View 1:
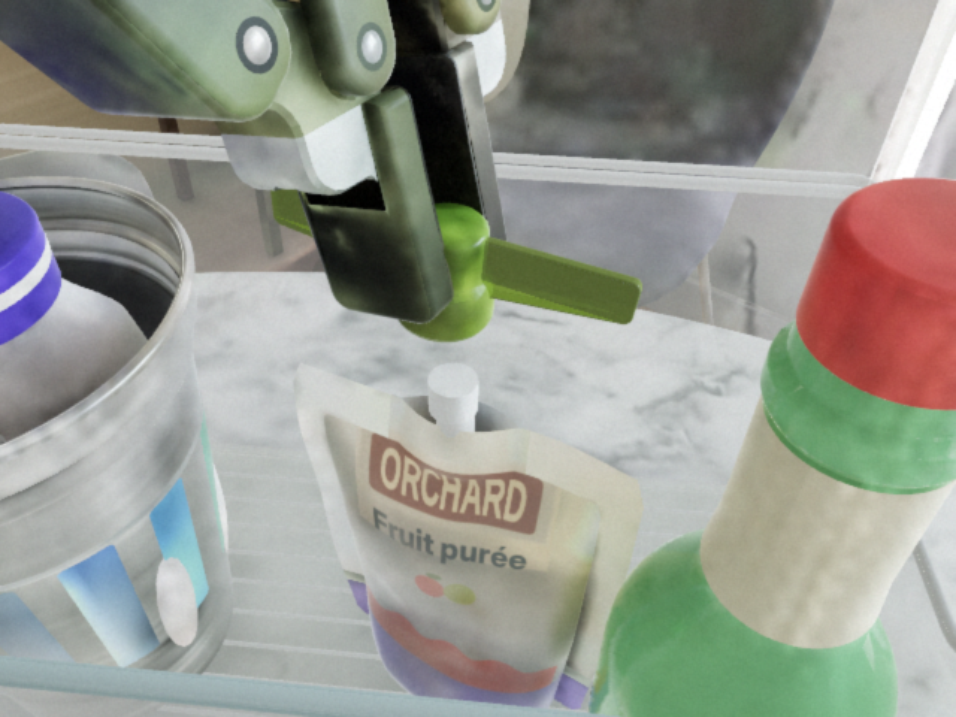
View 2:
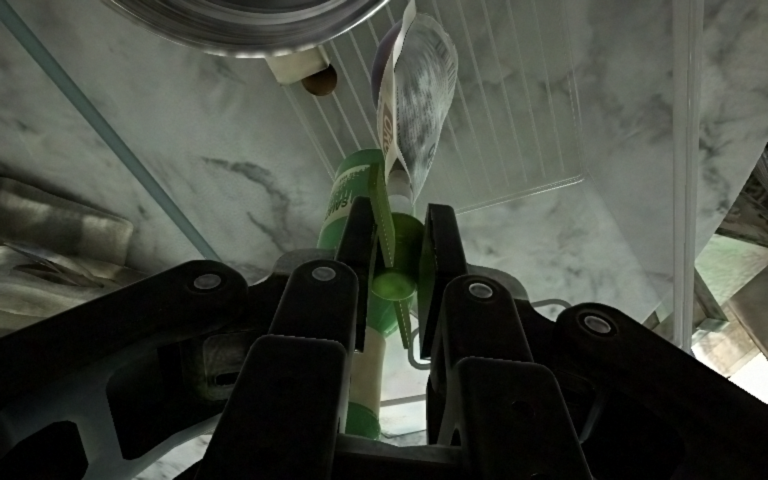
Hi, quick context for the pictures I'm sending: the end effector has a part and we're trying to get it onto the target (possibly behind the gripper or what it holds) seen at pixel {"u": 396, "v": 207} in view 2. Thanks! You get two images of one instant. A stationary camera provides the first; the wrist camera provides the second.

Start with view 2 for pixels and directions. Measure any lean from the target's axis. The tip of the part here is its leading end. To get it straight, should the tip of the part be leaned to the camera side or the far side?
Lean it 5° to the far side.

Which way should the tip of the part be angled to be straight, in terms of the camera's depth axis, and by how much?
Away from the camera, 5°

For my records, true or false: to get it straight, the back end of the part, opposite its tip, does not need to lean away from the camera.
True

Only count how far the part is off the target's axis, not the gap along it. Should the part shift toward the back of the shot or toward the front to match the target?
Toward the back

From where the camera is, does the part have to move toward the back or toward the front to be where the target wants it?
back

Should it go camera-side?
No.
